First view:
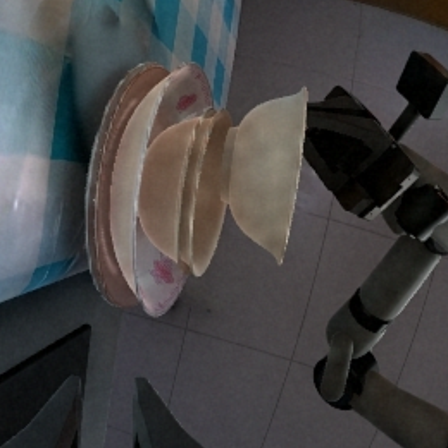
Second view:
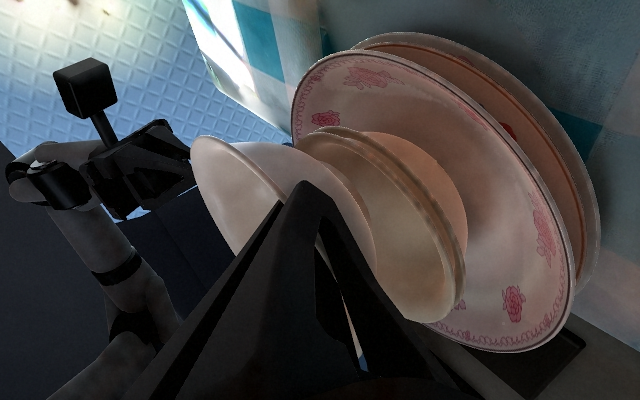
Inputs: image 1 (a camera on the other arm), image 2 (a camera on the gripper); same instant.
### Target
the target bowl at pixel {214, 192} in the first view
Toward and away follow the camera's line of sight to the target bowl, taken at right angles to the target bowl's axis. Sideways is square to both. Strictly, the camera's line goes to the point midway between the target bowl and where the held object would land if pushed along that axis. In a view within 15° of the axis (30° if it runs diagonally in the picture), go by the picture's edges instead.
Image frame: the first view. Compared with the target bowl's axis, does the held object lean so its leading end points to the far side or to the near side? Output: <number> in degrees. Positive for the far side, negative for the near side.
-3
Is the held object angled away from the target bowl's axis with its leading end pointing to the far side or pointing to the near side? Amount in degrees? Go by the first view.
3° to the near side
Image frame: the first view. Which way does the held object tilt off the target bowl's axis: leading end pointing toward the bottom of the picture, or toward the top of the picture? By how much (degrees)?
2° down
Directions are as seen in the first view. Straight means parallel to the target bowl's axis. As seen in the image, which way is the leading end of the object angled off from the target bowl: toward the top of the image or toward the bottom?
bottom
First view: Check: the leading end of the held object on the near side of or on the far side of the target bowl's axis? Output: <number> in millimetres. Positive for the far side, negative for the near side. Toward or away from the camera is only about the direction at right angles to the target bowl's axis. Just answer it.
-9
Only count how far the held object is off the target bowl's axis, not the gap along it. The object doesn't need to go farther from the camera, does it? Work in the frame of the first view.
Yes, it does.
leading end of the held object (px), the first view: [226, 164]
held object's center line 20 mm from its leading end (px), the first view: [258, 169]
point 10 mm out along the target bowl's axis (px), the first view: [229, 195]
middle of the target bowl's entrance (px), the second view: [359, 231]
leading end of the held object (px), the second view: [335, 203]
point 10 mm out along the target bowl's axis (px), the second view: [345, 242]
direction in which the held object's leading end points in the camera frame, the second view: [0.73, -0.52, 0.44]
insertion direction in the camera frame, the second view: [0.76, -0.53, 0.39]
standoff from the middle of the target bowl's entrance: 6 mm
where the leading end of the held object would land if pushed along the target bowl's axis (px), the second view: [344, 196]
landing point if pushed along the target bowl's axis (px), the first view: [217, 162]
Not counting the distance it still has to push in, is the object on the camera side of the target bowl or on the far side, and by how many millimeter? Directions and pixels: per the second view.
On the camera side, 11 mm.
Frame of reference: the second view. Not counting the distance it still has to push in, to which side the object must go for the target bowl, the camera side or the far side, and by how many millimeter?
To the far side, 11 mm.
